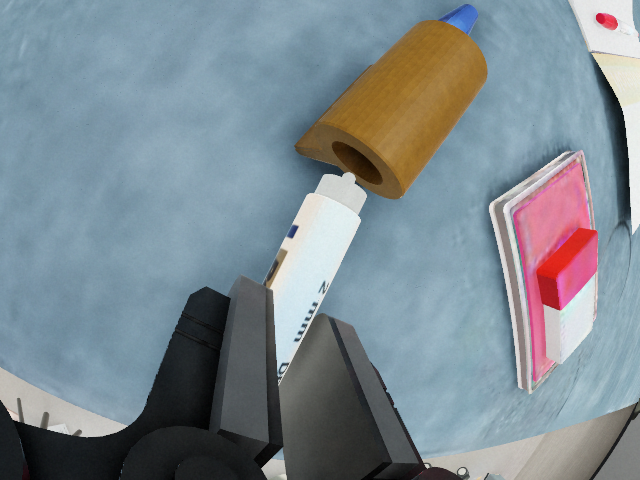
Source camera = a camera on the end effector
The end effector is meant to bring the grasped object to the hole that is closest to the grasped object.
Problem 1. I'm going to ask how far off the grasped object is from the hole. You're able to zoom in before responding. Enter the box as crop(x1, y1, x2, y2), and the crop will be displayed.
crop(180, 100, 440, 360)
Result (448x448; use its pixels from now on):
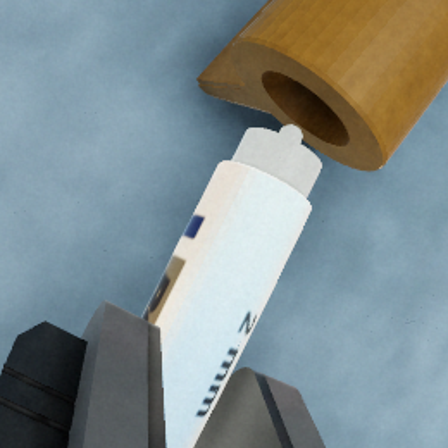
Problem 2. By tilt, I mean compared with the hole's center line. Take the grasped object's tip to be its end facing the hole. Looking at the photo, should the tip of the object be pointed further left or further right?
It should be pointed further right.
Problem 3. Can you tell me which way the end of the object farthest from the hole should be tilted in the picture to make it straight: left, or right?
Left
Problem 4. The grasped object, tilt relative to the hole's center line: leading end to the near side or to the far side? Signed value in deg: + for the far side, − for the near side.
+4
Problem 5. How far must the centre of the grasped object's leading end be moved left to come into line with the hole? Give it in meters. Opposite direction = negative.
+0.0005
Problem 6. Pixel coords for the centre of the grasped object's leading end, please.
(295, 126)
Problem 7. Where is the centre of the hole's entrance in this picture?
(304, 109)
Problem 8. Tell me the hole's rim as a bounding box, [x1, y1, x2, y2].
[261, 70, 349, 146]
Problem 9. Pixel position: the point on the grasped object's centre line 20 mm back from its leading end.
(227, 262)
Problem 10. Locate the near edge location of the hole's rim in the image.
(316, 94)
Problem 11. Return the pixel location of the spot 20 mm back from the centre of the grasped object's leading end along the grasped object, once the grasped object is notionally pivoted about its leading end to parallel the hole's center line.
(198, 244)
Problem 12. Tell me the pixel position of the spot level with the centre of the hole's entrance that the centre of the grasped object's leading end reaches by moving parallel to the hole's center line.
(307, 112)
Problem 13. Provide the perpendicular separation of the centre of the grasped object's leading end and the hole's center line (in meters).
0.0005
